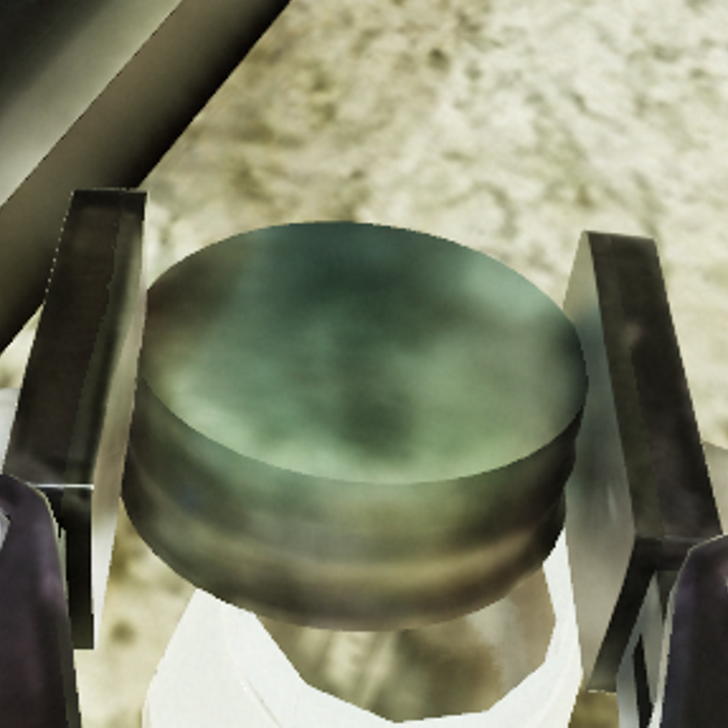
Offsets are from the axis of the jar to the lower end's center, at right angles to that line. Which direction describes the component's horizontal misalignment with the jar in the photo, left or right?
Left

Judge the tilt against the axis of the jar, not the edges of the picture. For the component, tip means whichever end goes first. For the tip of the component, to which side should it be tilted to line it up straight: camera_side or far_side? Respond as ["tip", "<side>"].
["tip", "far_side"]

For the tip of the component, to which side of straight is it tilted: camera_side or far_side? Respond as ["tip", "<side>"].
["tip", "camera_side"]

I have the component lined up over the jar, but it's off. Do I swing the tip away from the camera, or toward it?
Away from the camera.
